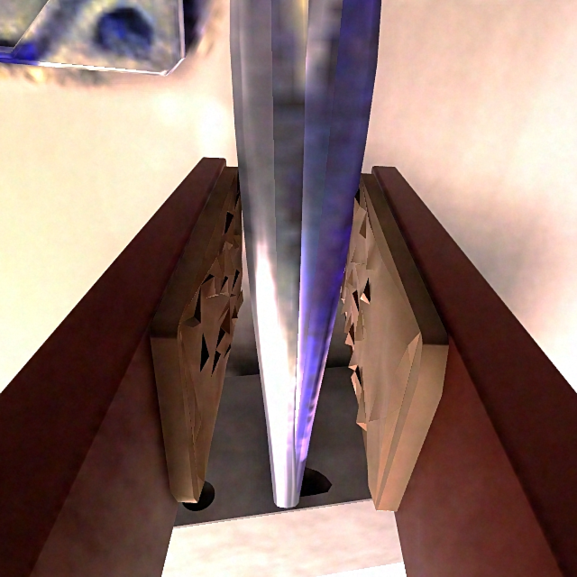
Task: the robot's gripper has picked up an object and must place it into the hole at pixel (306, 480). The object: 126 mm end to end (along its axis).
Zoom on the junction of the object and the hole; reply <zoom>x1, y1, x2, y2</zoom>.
<zoom>150, 347, 380, 577</zoom>
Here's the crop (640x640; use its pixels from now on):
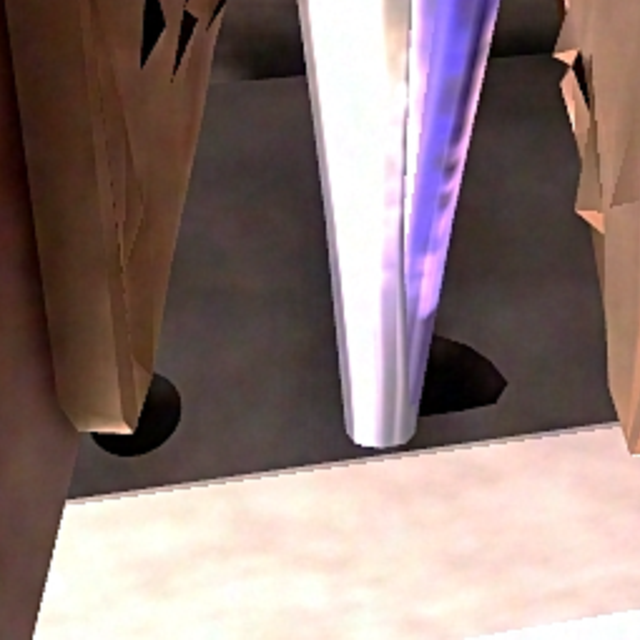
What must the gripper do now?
Move the object 4.7 mm to the right and 10.9 mm away from the viewer. Then push it straight in.
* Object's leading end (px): (380, 431)
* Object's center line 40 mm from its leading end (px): (391, 99)
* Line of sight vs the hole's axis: 35 degrees
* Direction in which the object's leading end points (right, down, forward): [-0.02, 0.84, 0.54]
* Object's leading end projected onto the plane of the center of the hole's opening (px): (378, 476)
